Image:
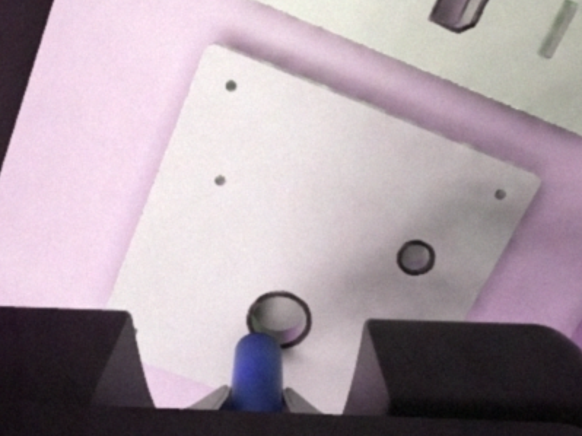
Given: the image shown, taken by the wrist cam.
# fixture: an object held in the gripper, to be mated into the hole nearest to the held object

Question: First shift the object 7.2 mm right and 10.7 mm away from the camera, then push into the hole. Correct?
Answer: No. That move goes the wrong way. Tilt the object's back end 4° away from the camera, pivoting on its leading end. Move the object 7.2 mm right and 10.7 mm toward the camera. Then slide it straight in.
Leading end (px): (258, 353)
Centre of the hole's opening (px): (279, 321)
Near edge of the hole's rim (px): (278, 296)
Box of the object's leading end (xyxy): [234, 331, 282, 374]
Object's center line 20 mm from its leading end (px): (256, 394)
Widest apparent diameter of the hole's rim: 55 px
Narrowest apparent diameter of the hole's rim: 48 px
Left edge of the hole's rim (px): (251, 321)
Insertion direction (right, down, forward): [0.01, -0.22, 0.98]
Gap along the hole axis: 1.7 mm
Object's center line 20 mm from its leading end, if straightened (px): (258, 398)
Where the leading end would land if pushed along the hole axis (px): (258, 349)
